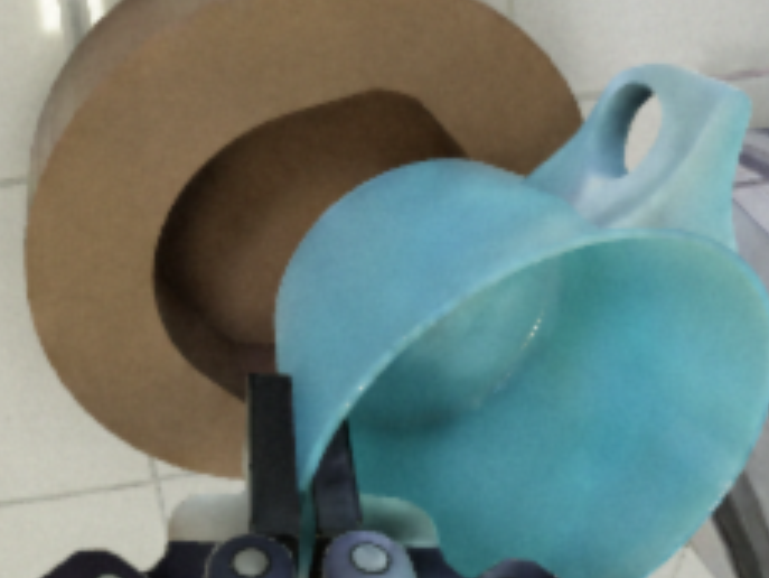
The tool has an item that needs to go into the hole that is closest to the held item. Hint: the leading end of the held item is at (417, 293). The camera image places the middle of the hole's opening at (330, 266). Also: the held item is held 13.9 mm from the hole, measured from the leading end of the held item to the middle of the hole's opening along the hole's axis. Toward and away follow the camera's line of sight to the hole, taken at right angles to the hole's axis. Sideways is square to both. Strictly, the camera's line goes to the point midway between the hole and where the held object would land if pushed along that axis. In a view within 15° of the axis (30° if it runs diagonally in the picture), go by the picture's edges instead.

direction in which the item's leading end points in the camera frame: [-0.33, -0.36, 0.87]
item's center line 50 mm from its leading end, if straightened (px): (507, 439)
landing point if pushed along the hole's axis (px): (397, 261)

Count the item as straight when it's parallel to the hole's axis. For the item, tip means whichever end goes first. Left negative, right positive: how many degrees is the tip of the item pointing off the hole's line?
-4°

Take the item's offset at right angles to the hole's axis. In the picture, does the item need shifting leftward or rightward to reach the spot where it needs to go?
It needs shifting leftward.

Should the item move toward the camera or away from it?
toward

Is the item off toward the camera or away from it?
away

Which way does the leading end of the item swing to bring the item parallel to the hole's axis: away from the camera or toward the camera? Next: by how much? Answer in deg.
toward, 1°
